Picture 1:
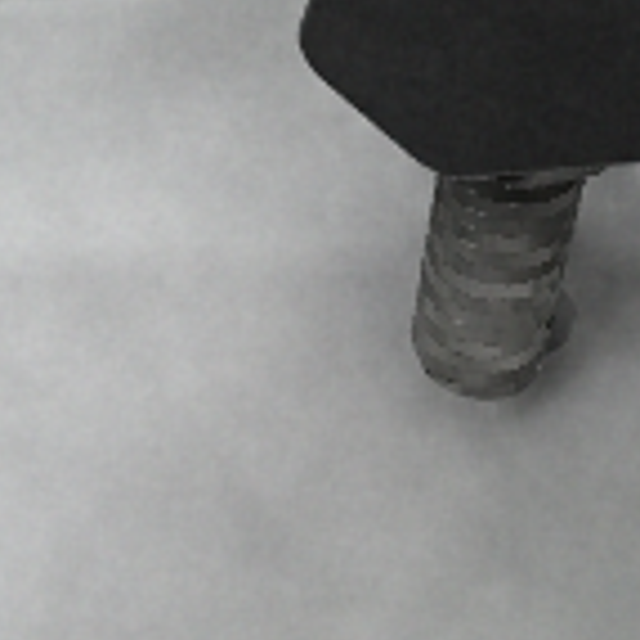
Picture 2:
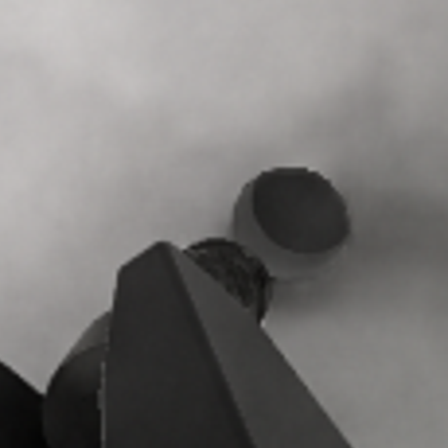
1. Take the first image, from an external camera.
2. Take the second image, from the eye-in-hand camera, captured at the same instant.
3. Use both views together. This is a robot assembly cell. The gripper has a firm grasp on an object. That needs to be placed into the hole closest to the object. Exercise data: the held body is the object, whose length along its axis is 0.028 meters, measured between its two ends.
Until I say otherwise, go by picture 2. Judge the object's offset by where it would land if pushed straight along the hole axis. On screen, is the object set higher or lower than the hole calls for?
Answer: lower
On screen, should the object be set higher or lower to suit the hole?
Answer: higher
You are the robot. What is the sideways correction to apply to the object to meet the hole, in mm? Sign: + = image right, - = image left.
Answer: +5.0 mm
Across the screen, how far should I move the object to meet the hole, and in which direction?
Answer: 5.0 mm to the right
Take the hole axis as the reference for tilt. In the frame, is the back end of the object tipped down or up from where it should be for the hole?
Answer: down
